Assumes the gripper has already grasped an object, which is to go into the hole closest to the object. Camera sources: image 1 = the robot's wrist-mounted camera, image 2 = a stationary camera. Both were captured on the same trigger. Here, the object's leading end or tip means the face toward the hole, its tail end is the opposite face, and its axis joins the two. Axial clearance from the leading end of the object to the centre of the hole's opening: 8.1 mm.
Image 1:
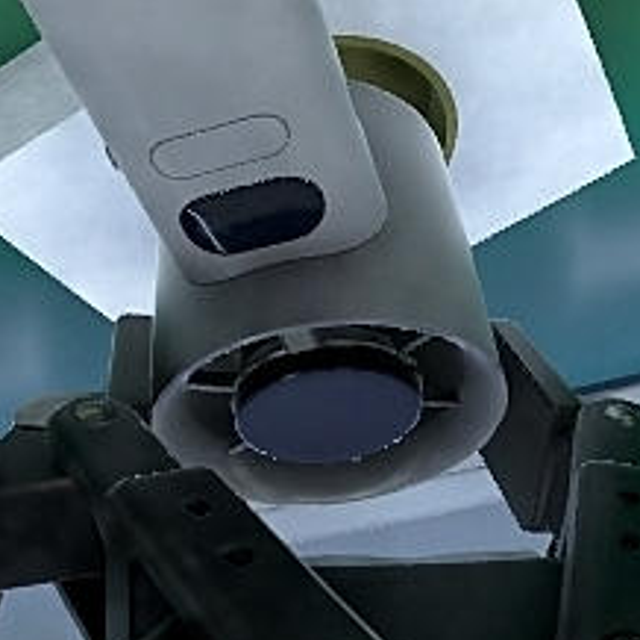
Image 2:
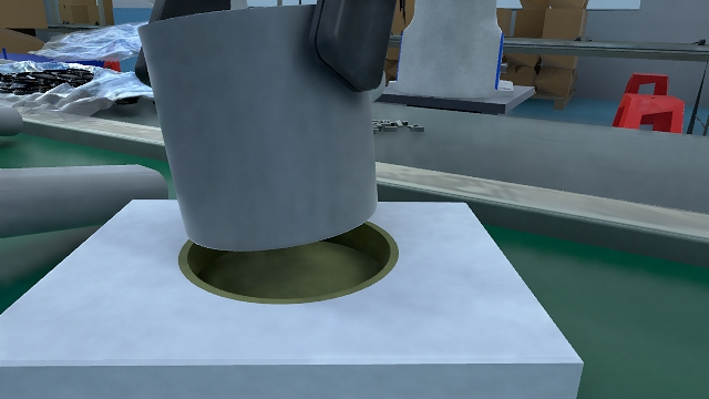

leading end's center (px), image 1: (302, 184)
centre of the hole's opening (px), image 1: (312, 160)
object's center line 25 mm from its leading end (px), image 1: (314, 286)
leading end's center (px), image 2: (284, 216)
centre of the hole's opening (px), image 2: (291, 246)
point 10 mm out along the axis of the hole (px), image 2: (290, 214)
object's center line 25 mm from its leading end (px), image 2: (271, 130)
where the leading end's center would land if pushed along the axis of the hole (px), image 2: (284, 241)
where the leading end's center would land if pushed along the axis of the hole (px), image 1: (293, 155)
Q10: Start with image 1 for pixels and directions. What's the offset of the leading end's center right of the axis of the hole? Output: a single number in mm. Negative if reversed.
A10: -3.2
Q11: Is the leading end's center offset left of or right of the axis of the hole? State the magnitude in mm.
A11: 3.2 mm left
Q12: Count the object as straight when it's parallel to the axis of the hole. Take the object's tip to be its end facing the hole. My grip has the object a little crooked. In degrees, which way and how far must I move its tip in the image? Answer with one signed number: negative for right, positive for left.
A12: 8°
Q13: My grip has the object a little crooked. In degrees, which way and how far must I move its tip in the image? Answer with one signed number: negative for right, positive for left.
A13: 8°
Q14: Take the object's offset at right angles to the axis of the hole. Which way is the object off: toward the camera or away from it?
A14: Toward the camera, 3.0 mm.
